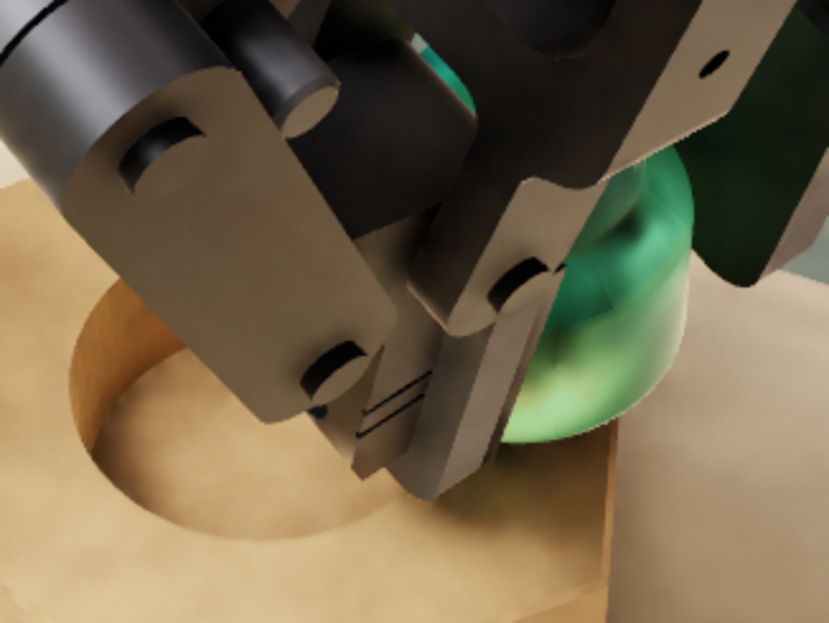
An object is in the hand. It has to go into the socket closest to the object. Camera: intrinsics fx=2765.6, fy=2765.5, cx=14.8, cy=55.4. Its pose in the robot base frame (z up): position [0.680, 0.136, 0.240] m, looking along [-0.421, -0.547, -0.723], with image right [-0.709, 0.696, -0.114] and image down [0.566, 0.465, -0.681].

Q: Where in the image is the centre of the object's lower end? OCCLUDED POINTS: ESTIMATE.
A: (509, 307)
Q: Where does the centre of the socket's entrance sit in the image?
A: (263, 374)
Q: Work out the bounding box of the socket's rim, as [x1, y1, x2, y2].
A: [70, 222, 461, 540]
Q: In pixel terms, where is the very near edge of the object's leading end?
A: (518, 449)
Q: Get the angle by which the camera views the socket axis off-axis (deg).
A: 37 degrees
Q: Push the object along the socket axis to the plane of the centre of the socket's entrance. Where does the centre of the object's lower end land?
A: (508, 325)
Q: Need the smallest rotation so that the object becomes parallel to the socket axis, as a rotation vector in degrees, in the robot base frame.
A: [0, 1, 0]
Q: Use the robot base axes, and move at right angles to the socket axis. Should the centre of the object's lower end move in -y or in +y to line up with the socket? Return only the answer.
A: -y
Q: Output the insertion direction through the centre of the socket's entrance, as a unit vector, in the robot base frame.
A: [0.00, 0.00, -1.00]
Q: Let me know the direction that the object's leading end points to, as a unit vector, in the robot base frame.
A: [0.01, -0.01, -1.00]
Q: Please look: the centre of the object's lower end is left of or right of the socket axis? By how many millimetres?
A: right, 22.6 mm
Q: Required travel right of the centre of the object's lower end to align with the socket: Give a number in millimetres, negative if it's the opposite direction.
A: -22.6
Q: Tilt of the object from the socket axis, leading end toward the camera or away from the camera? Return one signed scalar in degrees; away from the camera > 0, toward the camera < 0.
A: 0
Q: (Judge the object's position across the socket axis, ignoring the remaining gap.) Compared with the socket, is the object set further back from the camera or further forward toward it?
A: Further back
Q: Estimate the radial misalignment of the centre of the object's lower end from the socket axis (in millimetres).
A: 23.2 mm
